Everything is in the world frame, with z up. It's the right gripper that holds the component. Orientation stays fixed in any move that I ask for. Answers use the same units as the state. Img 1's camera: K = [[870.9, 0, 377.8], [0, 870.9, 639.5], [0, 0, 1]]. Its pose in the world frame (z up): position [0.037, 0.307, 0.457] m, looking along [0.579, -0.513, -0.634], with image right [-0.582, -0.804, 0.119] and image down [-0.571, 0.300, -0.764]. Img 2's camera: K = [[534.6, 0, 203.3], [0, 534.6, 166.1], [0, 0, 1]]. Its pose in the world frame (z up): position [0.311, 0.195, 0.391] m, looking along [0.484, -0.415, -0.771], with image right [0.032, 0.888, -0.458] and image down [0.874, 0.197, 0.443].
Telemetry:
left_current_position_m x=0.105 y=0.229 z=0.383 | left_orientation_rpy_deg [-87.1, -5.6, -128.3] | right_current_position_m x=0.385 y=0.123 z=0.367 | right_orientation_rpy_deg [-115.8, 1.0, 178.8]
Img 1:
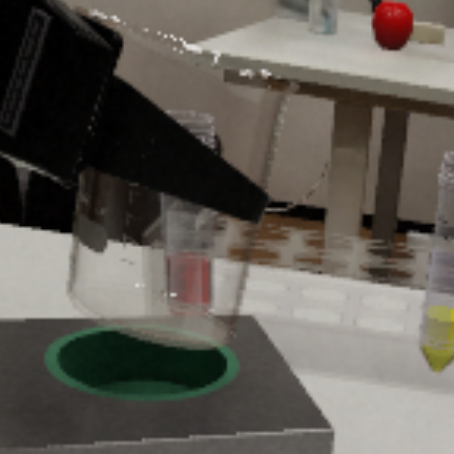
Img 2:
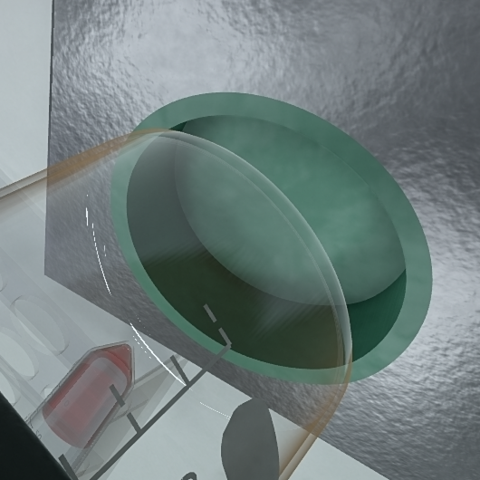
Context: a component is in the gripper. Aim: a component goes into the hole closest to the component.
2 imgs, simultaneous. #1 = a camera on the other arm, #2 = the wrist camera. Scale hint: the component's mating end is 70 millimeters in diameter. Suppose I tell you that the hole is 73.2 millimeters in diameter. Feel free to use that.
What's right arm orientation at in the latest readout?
[-115.8, 1.0, 178.8]

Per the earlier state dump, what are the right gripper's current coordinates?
x=0.385 y=0.123 z=0.367

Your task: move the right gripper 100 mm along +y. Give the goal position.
x=0.385 y=0.223 z=0.367
